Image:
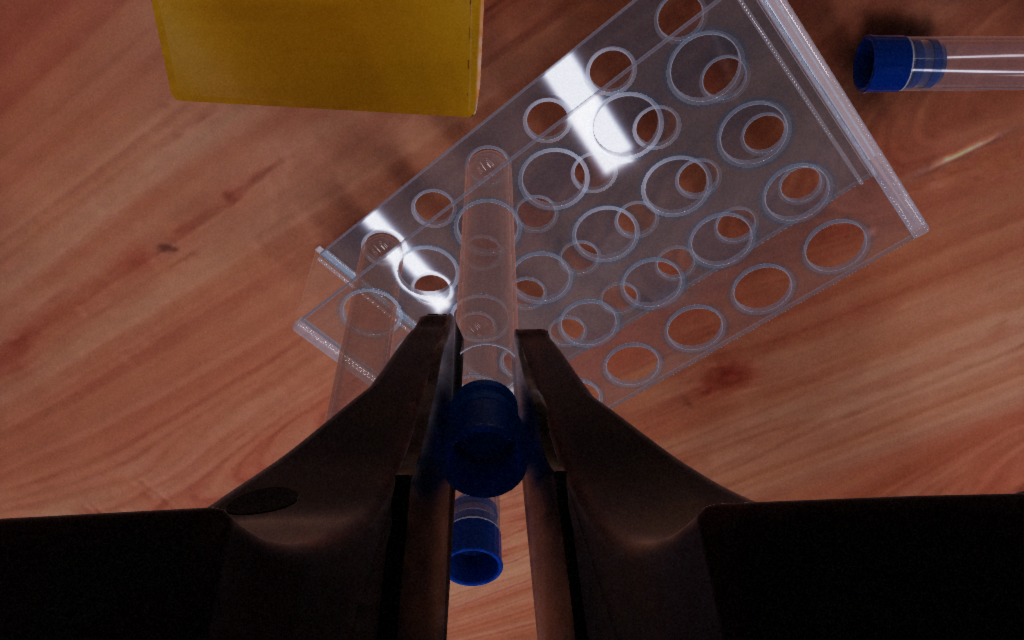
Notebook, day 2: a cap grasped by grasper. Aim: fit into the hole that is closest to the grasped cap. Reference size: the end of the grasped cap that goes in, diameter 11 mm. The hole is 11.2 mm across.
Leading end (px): (484, 403)
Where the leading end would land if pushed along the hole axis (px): (485, 356)
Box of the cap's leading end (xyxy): [451, 375, 517, 431]
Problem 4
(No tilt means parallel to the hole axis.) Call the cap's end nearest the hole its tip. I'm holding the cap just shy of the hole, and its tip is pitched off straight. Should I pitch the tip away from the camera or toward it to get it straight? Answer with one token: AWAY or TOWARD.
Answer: TOWARD
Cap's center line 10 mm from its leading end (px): (484, 437)
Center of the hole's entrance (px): (486, 368)
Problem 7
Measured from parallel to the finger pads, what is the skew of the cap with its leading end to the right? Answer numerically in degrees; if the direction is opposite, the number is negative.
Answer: 0
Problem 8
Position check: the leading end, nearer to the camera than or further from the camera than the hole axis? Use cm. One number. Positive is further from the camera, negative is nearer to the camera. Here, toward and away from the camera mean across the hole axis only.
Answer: -0.31
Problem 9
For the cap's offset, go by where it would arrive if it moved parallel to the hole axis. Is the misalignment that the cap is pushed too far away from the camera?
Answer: No
